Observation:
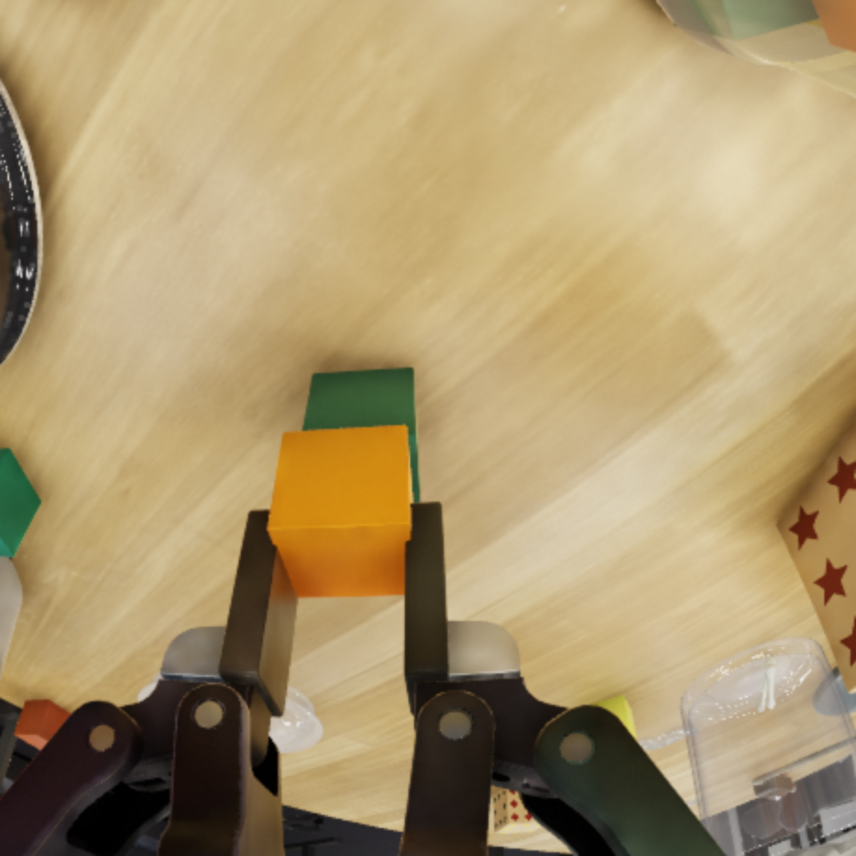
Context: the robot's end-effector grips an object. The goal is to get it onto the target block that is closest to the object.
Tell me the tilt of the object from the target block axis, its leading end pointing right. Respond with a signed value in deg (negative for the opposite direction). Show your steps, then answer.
Leading end at [351, 468]
20 mm back along its center line: [347, 542]
If it were straight, that would be at [345, 537]
The difference has a component of 2.0 px right
At about 5.0 px/mm, that's 2.0 / 5.0 = 0.4 mm
Its tail end leans asin(0.4 / 20) = 1° that way, so its leading end points left
So: -1
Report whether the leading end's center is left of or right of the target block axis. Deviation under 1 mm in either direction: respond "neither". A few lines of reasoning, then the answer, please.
Leading end at [351, 468], target block at [363, 478]
Gap along the axis ≈ 1.5 mm
Pushed straight on, it lands at [351, 463]
Its miss has a component of 12.7 px left
Scale that way ≈ 4.42 px/mm
Offset = 12.7 / 4.42 = 2.9 mm
So: Left
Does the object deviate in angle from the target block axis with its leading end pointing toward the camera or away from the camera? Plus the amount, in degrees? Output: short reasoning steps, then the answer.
If it were straight, the object would be seen about 44° from end-on
It's seen about 49° from end-on
Its tail end leans 49 - 44 = 5° away from the camera, so its leading end points toward the camera
So: Toward, 5°
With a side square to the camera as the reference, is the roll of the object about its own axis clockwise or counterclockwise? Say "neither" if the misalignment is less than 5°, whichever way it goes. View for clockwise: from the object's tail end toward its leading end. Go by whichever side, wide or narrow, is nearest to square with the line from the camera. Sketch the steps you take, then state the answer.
Across its leading end, its midline runs from [293, 471] to [410, 465]
Square to the camera, that would run from [292, 465] to [410, 471]
So it's rolled about 9° counterclockwise
So: Counterclockwise
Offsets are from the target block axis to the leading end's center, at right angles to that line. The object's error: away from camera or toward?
Toward the camera.
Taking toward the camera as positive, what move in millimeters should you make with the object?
-4.5 mm
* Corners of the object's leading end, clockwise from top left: [282, 430], [406, 423], [413, 501], [303, 506]
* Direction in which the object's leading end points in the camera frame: [0.04, -0.68, 0.73]
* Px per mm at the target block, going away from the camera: 3.1
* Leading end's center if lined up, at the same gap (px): [363, 483]
